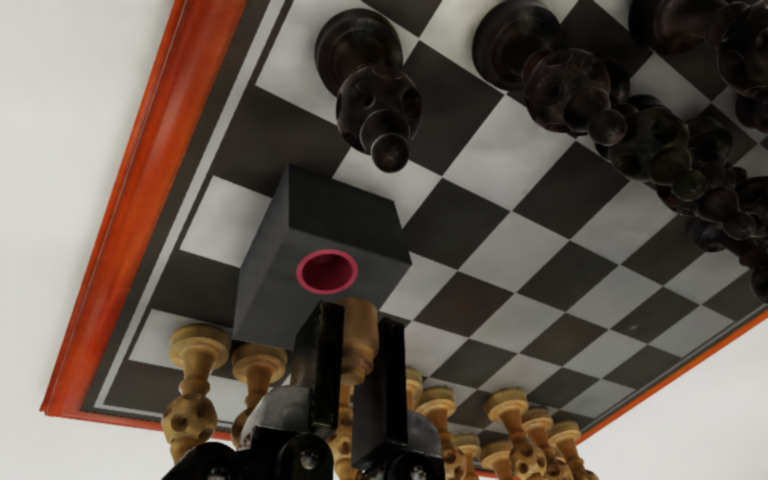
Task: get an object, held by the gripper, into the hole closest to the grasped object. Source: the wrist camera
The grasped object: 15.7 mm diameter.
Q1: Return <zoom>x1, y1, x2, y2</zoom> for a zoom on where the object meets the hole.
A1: <zoom>230, 200, 460, 430</zoom>
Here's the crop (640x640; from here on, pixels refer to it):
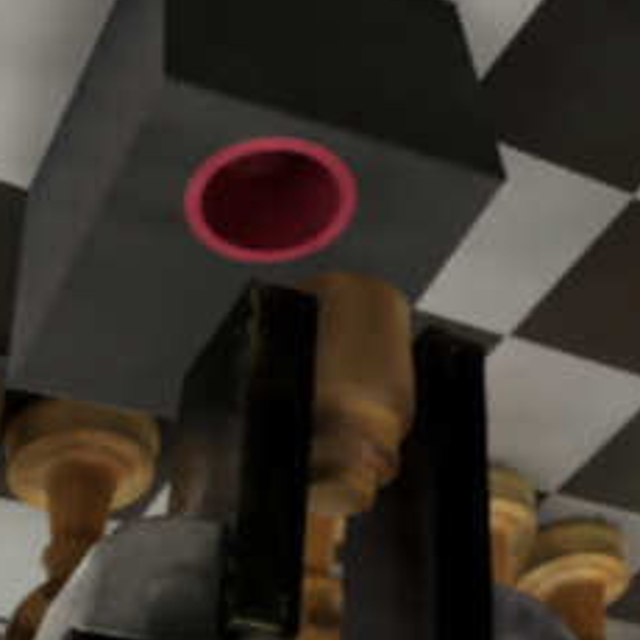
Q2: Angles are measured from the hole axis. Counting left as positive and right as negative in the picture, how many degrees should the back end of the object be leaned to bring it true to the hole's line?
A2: -9°
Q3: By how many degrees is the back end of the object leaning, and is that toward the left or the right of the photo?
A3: 9°, toward the left.
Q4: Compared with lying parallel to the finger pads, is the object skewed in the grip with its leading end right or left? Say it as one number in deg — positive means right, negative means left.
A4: 0
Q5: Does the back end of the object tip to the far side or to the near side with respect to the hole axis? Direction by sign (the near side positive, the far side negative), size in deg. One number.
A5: -7
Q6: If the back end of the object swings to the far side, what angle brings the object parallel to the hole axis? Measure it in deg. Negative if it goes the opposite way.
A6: -7
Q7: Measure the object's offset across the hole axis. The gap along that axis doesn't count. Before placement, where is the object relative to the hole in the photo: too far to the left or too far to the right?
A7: It's too far to the right.
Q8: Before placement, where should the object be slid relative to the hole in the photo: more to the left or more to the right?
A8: It should be slid more to the left.
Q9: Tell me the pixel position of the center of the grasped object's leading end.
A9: (344, 305)
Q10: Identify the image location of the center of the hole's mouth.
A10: (271, 202)
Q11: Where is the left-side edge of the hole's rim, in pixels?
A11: (200, 211)
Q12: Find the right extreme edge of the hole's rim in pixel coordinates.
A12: (341, 193)
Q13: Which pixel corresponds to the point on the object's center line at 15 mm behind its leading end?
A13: (339, 425)
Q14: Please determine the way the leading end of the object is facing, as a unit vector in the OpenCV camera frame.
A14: [-0.01, -0.73, 0.68]
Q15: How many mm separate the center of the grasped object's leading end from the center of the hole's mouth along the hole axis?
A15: 18 mm
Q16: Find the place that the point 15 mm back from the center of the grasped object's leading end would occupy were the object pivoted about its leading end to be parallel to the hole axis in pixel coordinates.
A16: (360, 414)
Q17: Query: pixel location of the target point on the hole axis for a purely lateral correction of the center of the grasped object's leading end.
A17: (281, 310)
